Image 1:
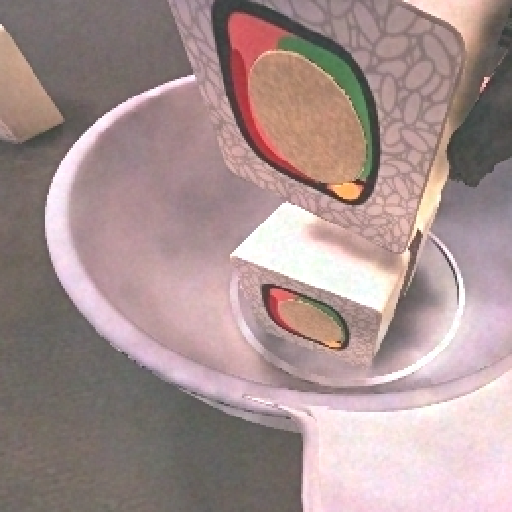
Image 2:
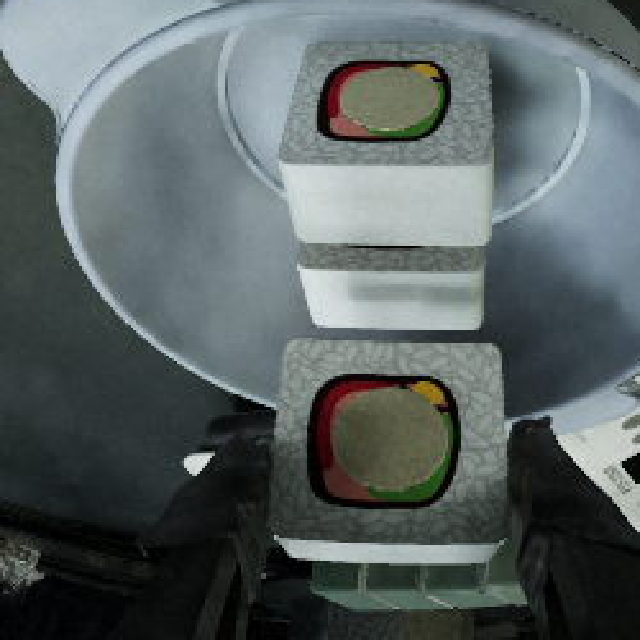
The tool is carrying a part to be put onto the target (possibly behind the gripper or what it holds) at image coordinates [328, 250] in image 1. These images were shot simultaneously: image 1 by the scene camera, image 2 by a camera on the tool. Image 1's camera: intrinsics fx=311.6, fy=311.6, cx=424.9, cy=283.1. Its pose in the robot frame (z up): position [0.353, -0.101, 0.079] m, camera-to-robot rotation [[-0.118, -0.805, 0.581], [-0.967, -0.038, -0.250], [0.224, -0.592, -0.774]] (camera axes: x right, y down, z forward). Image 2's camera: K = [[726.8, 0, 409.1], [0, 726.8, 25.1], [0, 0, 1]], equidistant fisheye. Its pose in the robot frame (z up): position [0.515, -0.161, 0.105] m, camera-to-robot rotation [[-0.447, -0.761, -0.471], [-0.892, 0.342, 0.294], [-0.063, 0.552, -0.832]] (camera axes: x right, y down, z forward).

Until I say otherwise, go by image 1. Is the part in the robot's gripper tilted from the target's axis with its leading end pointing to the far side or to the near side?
far side
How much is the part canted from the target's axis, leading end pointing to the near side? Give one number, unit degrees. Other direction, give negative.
-6
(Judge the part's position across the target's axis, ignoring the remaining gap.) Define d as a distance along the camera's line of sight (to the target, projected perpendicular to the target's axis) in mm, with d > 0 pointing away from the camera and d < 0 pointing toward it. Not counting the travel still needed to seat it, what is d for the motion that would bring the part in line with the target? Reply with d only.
-14
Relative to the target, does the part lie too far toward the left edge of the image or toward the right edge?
It lies too far toward the right edge.
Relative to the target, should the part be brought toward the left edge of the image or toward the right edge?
It should be brought toward the left edge.
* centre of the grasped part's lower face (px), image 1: [360, 209]
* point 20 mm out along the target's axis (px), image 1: [327, 181]
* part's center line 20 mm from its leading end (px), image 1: [366, 144]
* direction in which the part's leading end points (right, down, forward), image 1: [-0.24, 0.50, 0.83]
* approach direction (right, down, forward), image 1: [-0.22, 0.59, 0.77]
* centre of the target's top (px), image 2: [393, 303]
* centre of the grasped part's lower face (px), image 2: [392, 265]
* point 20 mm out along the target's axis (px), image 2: [385, 387]
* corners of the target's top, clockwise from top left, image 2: [299, 269], [481, 272], [480, 331], [315, 327]
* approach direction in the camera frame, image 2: [0.06, -0.55, 0.83]
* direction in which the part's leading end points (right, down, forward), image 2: [0.01, -0.63, 0.78]
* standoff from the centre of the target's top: 2 mm
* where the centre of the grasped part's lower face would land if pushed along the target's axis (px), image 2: [393, 256]
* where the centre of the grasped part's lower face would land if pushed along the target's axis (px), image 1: [359, 214]
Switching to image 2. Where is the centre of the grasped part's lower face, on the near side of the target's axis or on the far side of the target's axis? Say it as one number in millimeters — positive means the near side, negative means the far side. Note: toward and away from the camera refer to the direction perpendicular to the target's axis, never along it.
16
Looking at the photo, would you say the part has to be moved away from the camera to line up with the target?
Yes
